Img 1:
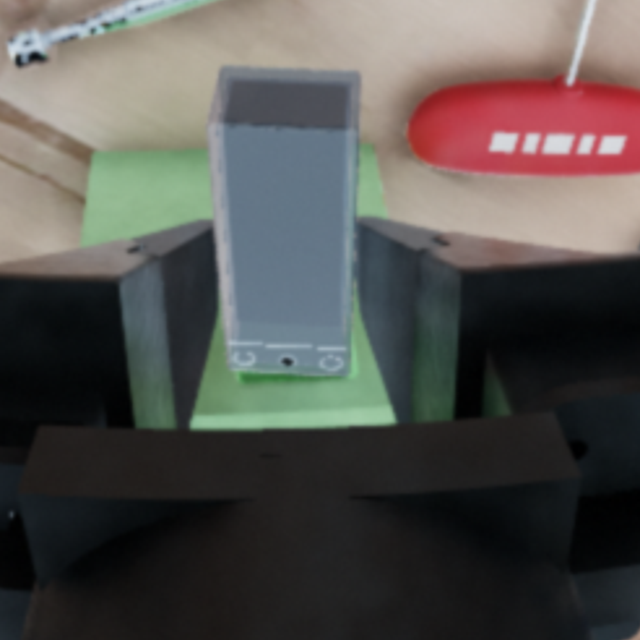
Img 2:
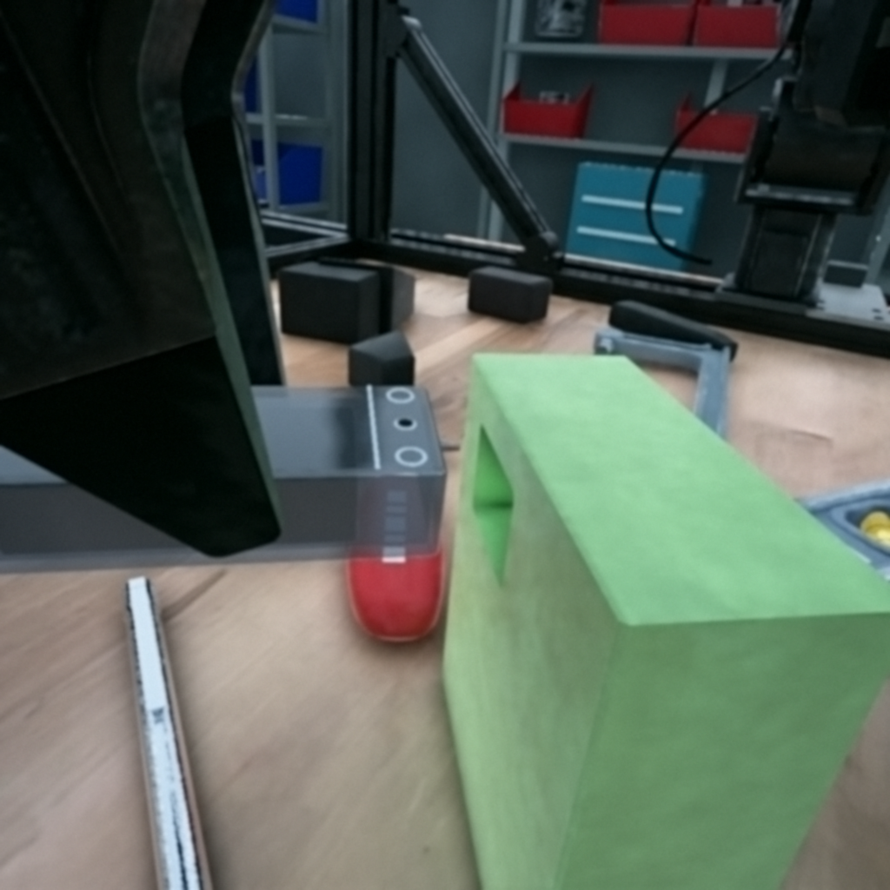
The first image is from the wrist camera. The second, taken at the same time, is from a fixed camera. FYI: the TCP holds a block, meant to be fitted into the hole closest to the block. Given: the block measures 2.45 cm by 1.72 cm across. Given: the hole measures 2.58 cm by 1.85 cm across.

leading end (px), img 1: (291, 343)
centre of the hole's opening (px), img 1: (294, 347)
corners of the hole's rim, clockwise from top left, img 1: (234, 317), (349, 312), (359, 377), (236, 383)
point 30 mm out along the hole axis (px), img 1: (294, 253)
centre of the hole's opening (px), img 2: (490, 500)
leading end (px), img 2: (433, 467)
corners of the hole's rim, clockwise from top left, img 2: (480, 420), (515, 493), (501, 592), (471, 506)
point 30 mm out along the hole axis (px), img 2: (312, 504)
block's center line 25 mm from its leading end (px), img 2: (274, 470)
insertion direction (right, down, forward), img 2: [0.99, 0.00, 0.16]
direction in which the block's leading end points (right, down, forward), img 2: [0.99, -0.01, 0.17]
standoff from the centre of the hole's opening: 1.05 cm
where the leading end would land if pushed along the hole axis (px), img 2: (496, 466)
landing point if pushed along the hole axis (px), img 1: (291, 374)
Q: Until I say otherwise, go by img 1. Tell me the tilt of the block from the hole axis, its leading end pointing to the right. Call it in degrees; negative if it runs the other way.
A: 1
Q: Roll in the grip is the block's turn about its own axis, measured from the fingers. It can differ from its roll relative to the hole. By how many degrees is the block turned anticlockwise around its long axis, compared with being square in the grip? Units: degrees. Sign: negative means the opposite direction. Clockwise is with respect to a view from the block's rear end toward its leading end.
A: -6
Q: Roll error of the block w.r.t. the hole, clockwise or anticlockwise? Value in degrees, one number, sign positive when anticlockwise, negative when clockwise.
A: -8
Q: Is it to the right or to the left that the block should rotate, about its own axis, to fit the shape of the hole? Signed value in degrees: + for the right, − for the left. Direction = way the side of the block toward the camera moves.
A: 8
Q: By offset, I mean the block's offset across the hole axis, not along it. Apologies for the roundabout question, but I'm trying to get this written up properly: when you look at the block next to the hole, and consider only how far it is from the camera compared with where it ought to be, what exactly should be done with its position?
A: Move it farther from the camera
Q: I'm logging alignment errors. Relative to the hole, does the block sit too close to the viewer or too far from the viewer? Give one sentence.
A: It sits too close to the viewer.
